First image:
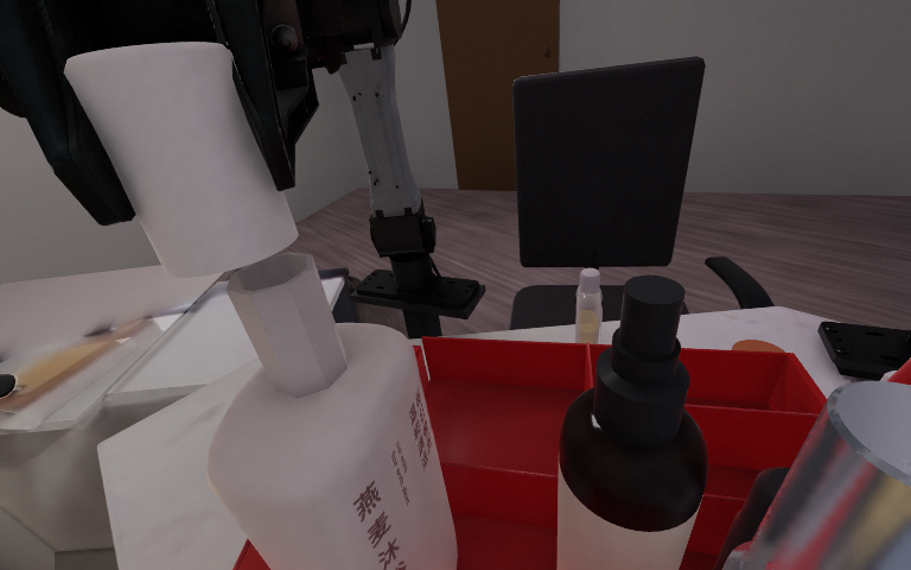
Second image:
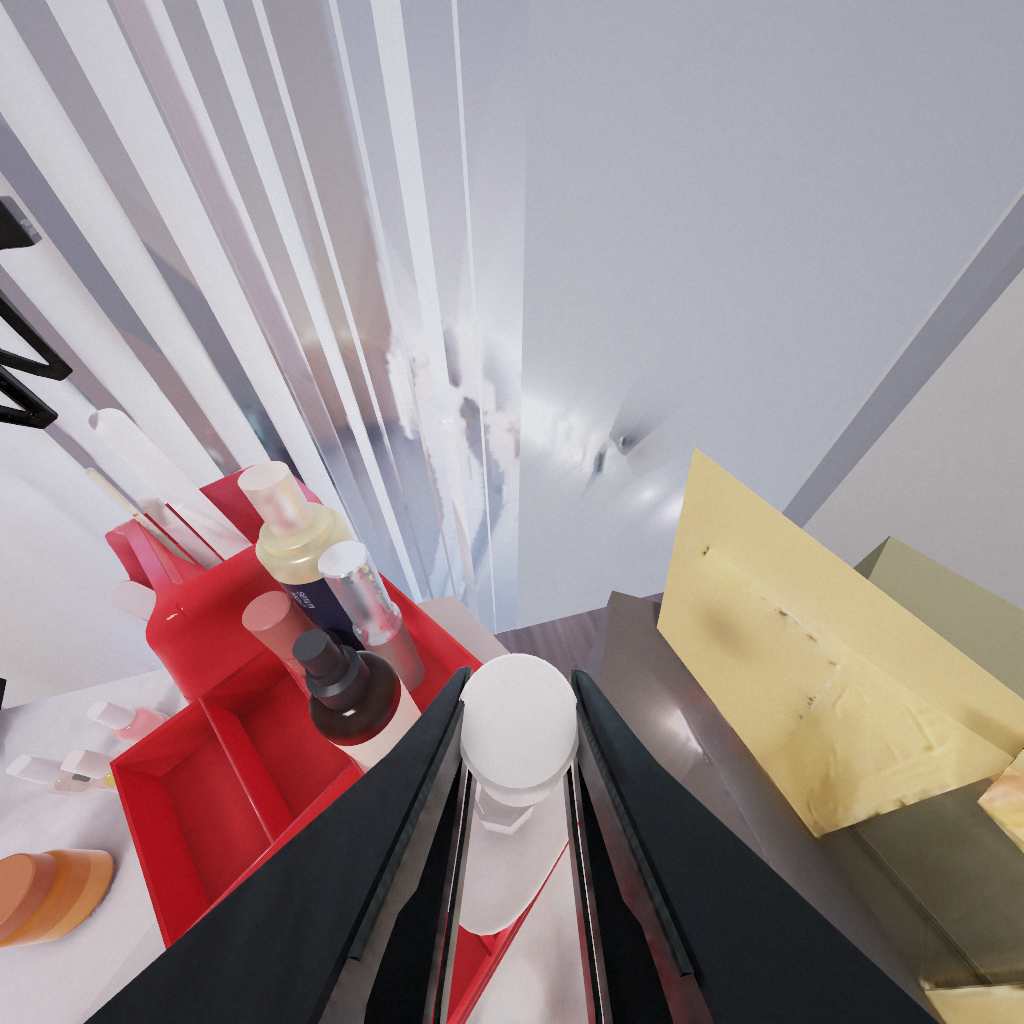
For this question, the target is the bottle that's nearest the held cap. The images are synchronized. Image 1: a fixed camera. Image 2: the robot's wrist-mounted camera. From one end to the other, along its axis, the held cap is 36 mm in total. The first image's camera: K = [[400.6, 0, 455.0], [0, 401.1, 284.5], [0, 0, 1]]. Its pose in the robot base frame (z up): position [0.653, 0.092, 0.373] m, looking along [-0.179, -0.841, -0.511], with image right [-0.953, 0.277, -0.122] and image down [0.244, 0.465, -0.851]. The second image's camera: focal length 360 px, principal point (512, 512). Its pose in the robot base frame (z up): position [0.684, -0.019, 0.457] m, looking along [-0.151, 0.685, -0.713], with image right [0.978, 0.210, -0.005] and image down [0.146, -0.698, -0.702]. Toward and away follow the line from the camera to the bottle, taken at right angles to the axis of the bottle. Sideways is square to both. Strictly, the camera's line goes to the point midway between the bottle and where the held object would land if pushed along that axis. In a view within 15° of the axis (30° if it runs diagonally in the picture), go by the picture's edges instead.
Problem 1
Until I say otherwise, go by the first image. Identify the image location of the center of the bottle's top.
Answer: (271, 271)
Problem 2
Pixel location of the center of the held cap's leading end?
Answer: (235, 249)
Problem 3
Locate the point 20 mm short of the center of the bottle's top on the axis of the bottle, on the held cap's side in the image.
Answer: (237, 190)
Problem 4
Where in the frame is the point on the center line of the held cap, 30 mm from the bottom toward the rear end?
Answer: (169, 93)
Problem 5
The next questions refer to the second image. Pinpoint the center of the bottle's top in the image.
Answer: (502, 778)
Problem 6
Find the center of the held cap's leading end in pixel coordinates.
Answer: (518, 745)
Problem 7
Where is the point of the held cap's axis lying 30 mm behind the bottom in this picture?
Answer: (517, 721)
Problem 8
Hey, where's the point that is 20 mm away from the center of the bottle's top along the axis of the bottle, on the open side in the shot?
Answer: (500, 763)
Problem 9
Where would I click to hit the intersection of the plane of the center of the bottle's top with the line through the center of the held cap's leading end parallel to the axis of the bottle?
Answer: (518, 753)
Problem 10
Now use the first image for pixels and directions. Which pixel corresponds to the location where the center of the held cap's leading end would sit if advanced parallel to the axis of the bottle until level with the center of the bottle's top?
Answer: (252, 288)
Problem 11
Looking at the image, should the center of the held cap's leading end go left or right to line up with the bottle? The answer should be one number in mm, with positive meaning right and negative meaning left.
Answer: 4.9
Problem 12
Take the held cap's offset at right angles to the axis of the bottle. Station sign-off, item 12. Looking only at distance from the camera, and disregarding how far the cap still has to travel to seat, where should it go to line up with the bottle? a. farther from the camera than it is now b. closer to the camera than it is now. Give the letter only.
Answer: a
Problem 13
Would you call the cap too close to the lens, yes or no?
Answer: Yes
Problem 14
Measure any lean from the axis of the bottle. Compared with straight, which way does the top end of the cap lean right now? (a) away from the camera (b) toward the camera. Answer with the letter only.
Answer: a
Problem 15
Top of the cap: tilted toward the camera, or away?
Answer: Away
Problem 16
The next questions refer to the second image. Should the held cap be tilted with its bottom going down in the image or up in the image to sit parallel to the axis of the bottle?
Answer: down
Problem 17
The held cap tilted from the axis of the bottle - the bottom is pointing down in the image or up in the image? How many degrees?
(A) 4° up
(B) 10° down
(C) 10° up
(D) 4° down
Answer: A
